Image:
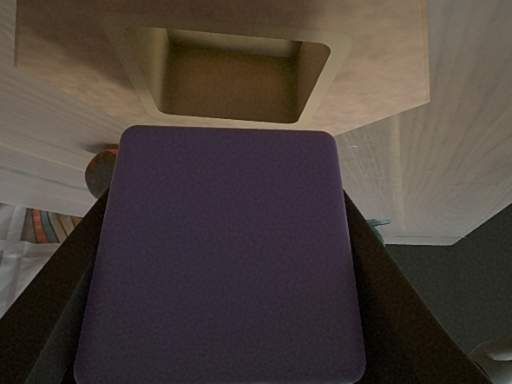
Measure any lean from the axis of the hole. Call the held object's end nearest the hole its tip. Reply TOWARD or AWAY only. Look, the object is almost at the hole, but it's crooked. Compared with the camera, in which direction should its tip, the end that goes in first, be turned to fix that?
TOWARD
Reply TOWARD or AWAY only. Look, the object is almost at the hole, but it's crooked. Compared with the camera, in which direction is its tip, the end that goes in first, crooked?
AWAY
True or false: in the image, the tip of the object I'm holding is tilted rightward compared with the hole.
False
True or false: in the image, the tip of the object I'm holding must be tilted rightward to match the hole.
True
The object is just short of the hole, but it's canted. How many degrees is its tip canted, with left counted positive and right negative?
+3°
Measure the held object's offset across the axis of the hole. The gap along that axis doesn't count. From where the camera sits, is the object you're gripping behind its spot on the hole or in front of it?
Behind
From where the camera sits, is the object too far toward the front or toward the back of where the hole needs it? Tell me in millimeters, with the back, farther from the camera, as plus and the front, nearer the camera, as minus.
+1 mm
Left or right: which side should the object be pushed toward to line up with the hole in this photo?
left
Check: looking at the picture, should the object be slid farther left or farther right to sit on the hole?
Farther left
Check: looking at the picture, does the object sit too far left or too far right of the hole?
Too far right
